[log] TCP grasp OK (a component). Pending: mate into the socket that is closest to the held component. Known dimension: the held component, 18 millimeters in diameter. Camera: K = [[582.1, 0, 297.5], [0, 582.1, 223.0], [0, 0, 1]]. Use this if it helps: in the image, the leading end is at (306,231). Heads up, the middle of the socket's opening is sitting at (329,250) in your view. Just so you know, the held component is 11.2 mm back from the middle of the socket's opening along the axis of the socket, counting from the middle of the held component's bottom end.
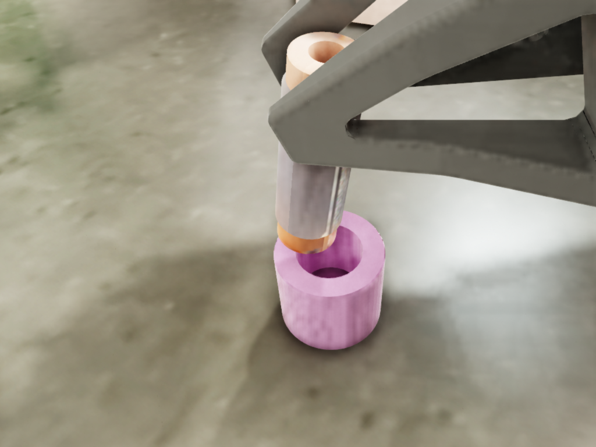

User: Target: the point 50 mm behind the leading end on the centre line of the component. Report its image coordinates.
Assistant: (323,82)
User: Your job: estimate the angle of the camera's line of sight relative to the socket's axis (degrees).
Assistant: 37°
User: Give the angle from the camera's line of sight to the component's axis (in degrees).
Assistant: 40°
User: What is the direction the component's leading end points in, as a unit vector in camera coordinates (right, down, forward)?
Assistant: [-0.06, 0.64, 0.76]
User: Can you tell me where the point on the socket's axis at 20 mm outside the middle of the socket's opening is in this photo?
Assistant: (327,205)
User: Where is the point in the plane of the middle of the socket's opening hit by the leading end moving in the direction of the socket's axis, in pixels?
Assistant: (308,255)
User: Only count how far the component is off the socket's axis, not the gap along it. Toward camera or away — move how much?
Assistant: 1.6 mm away from the camera.
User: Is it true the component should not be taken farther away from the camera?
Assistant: No
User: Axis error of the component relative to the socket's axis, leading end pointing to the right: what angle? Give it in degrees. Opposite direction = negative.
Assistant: -7
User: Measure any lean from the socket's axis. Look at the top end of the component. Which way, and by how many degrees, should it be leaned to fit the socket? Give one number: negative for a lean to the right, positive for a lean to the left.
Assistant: +7°
